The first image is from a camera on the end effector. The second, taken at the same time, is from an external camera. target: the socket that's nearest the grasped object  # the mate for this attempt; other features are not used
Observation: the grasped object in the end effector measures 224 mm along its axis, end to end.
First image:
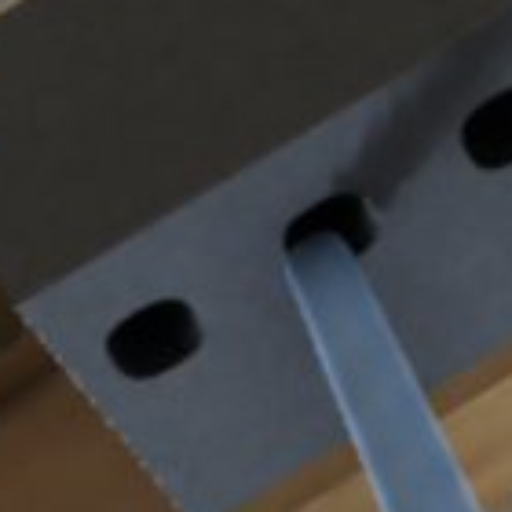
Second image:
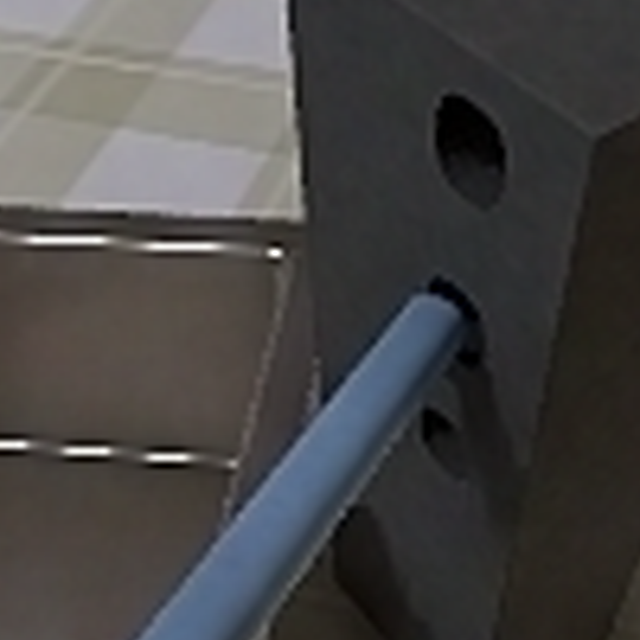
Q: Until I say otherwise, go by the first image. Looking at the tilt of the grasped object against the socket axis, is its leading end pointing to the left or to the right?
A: Right
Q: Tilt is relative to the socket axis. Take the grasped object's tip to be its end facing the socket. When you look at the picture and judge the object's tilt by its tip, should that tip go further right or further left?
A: The tip should go further left.
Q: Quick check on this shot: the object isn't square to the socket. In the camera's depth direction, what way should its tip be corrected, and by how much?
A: Toward the camera, 23°
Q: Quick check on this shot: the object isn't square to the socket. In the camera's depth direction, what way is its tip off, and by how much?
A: Away from the camera, 23°
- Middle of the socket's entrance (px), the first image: (331, 234)
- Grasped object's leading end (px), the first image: (318, 260)
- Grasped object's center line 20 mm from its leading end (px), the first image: (372, 382)
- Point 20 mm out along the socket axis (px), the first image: (441, 427)
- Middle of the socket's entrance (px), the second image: (455, 323)
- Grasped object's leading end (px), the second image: (441, 316)
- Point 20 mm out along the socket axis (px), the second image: (248, 443)
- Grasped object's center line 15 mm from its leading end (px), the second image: (345, 444)
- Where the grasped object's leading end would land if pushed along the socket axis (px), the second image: (457, 307)
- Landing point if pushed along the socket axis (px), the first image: (310, 245)
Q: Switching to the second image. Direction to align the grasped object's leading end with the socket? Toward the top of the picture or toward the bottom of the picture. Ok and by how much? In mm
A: 1.0 mm down
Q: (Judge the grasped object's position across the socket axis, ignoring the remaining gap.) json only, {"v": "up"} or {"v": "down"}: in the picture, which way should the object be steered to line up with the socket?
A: {"v": "down"}
